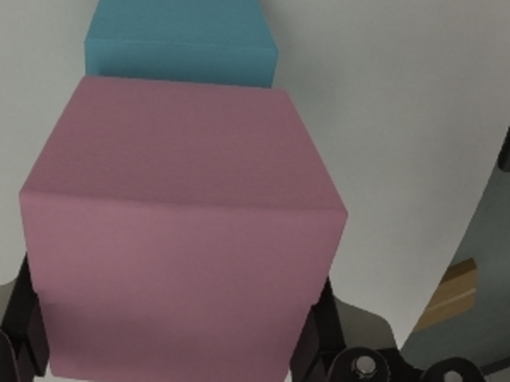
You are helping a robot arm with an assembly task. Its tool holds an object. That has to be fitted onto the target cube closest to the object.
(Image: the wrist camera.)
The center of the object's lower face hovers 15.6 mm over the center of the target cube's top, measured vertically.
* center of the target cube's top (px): (175, 123)
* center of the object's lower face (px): (178, 169)
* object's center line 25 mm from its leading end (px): (177, 218)
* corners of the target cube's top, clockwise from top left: (82, 39), (281, 50), (249, 188), (90, 181)
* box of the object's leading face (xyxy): [82, 73, 287, 245]
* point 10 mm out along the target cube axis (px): (176, 143)
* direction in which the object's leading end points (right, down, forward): [0.01, -0.41, 0.91]
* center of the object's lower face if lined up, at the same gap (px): (176, 154)
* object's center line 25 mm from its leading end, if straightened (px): (179, 231)
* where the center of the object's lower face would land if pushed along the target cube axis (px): (177, 138)
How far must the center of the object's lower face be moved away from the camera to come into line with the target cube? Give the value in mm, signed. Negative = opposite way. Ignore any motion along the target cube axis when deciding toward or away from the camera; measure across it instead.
-6.4
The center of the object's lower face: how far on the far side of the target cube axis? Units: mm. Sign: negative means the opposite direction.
6.4
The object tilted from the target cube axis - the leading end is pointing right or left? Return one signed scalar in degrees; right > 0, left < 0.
1
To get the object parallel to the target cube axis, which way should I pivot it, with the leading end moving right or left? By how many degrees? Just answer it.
1° left
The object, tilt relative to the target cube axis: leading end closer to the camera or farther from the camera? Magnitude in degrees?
12° farther
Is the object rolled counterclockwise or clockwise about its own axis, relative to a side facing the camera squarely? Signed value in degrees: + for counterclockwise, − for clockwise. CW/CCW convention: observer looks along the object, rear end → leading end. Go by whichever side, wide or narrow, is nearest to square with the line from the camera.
-3
